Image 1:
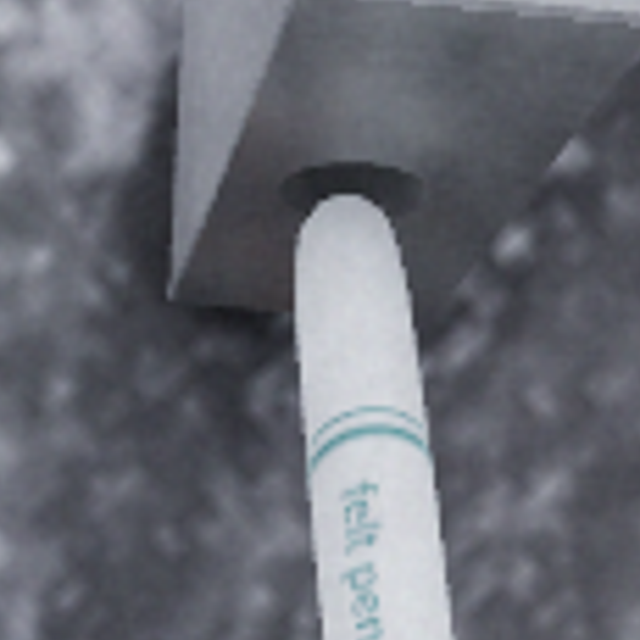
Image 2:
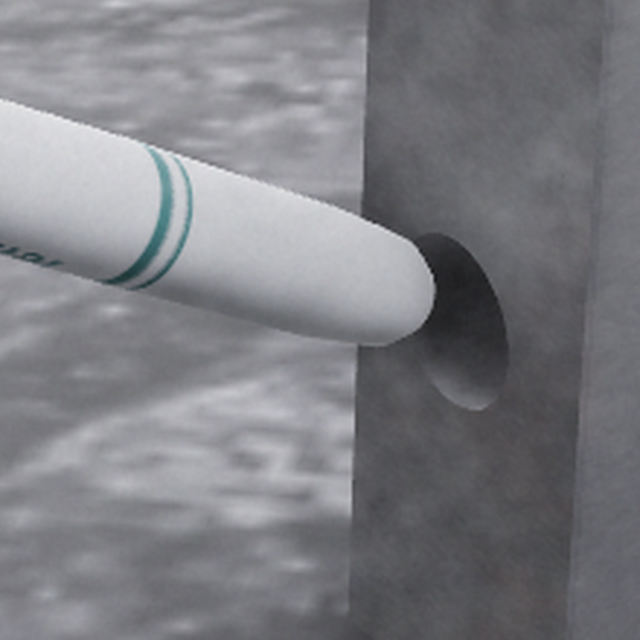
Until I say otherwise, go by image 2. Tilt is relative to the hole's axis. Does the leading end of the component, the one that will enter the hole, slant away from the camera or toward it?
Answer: away

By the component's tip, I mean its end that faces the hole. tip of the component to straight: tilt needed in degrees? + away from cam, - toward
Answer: -20°

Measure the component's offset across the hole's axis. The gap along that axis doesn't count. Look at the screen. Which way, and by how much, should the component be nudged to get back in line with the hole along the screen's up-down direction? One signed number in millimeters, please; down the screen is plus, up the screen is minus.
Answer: +3 mm

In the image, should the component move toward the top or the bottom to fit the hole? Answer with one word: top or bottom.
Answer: bottom

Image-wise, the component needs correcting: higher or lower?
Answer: Lower

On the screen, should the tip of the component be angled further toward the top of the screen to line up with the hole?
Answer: Yes

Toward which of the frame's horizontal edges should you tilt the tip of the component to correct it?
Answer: Toward the top edge

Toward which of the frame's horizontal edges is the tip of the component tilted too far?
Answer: Toward the bottom edge
